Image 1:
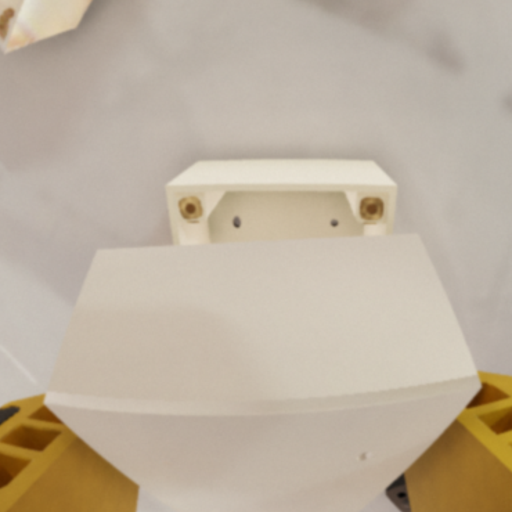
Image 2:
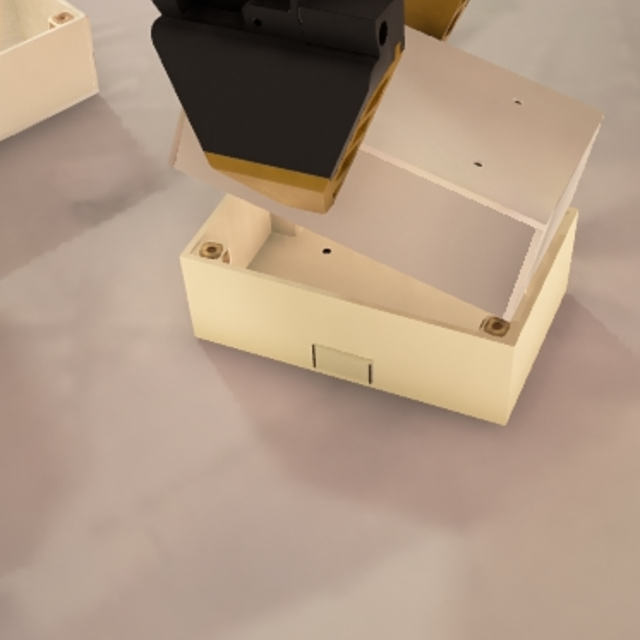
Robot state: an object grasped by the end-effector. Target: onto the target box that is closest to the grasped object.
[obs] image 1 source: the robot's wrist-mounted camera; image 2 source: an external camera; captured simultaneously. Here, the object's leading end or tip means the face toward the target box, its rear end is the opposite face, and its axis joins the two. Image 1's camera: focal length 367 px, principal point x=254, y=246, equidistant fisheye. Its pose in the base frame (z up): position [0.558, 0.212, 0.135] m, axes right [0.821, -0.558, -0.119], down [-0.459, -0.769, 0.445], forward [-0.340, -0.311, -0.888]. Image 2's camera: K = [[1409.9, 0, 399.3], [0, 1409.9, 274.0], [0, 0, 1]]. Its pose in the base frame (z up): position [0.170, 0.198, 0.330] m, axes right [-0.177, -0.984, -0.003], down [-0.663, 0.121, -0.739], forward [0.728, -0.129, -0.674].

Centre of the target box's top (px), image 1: x=281, y=336
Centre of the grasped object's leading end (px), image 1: x=265, y=381
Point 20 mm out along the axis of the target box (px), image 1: x=277, y=377
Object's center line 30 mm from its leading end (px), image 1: x=268, y=475
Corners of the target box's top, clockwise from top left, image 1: x=164, y=185, x=398, y=184, x=356, y=428, x=206, y=421
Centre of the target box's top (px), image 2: x=382, y=232
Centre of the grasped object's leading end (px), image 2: x=378, y=184
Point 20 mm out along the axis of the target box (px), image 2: x=382, y=183
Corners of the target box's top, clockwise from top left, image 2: x=271, y=134, x=579, y=208, x=514, y=347, x=178, y=256
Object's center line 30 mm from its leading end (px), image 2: x=402, y=105
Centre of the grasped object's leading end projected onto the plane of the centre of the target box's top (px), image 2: x=379, y=238
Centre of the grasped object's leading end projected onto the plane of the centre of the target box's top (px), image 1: x=271, y=336
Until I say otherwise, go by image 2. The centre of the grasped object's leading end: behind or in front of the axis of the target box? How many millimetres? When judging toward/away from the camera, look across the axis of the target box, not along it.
In front, 3.1 mm
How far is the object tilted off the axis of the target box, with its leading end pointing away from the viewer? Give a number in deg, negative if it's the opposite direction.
-1
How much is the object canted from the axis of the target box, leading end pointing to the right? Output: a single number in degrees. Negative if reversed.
-15
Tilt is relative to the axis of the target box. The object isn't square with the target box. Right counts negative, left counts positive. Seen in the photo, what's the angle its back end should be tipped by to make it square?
15°
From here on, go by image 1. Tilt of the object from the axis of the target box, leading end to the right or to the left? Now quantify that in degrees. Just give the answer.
Left, 8°
